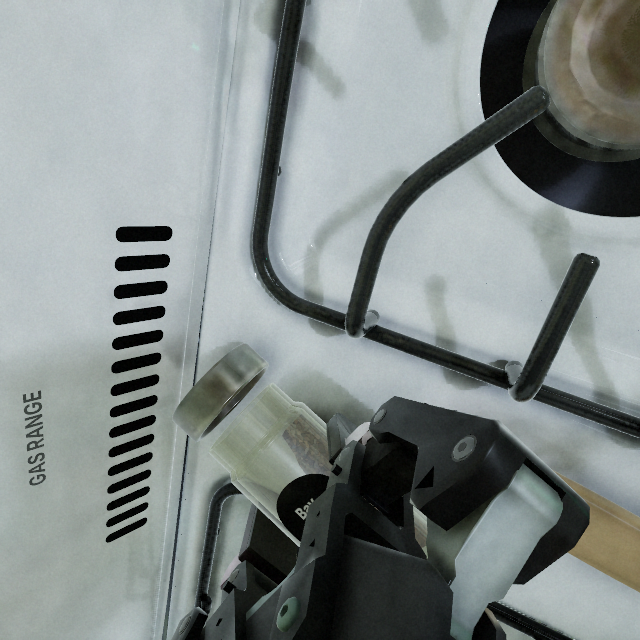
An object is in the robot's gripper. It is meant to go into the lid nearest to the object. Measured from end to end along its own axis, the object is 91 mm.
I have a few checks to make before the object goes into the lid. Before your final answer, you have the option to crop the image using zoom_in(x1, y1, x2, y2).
zoom_in(150, 290, 370, 510)
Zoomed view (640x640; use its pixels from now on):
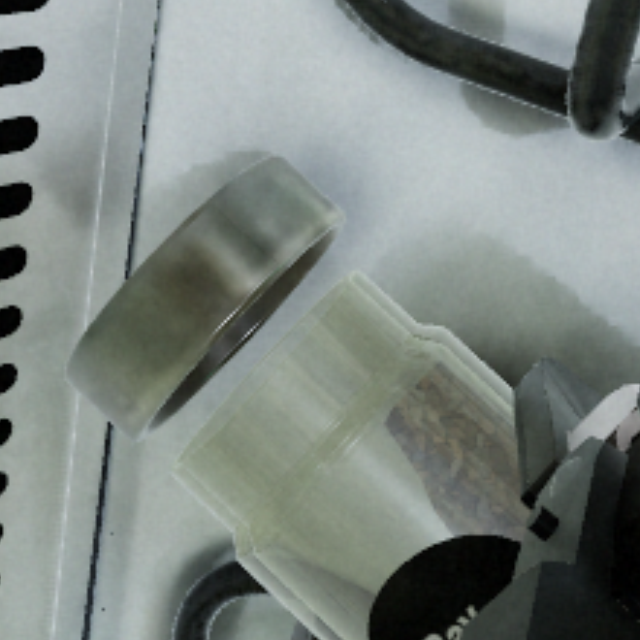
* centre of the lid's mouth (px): (245, 327)
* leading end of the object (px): (266, 367)
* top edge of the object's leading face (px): (356, 268)
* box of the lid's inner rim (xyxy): [148, 228, 336, 431]
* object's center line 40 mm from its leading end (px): (474, 561)
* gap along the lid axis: 6.2 mm
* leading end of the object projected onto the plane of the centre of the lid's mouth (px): (234, 338)
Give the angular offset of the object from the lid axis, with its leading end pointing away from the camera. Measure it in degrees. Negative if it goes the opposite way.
+1
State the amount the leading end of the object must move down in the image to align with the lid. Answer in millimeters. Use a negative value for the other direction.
-2.2
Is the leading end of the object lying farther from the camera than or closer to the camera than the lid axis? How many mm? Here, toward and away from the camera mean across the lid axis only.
Can't tell exactly from this view: somewhere between 19.0 mm closer and 3.0 mm farther. I'd look again from closer, or from another side.
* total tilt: 1°
